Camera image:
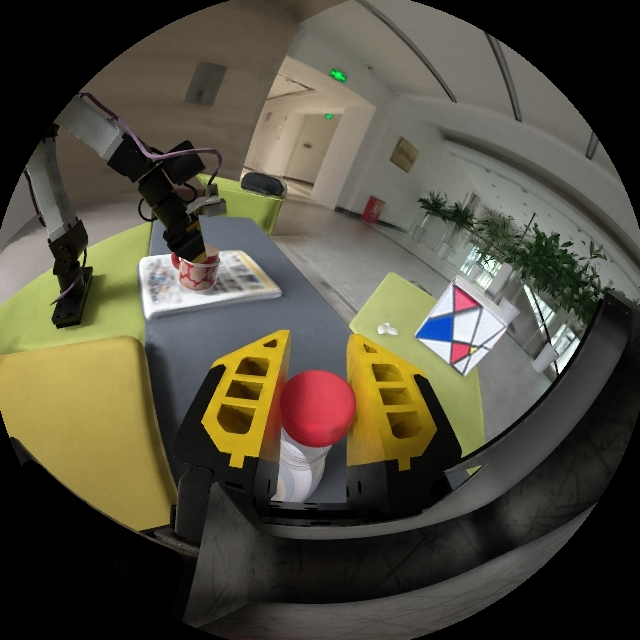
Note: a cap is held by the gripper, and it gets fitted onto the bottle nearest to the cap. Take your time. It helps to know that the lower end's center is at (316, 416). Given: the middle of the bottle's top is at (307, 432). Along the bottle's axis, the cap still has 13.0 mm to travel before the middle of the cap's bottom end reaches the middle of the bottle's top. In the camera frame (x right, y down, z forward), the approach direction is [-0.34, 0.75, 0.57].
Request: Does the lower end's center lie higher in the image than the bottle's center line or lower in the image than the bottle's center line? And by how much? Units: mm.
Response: 2.5 mm higher

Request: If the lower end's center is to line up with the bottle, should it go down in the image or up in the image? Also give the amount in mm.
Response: 2.5 mm down

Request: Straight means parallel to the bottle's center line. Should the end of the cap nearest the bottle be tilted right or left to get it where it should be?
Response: left

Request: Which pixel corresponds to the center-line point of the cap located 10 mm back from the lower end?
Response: (317, 405)

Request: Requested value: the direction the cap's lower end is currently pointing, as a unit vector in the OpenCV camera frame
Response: [-0.08, 0.80, 0.59]

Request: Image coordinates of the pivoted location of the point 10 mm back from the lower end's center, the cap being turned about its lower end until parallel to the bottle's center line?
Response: (323, 406)

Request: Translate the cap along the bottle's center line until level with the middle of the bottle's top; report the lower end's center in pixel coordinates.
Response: (307, 428)
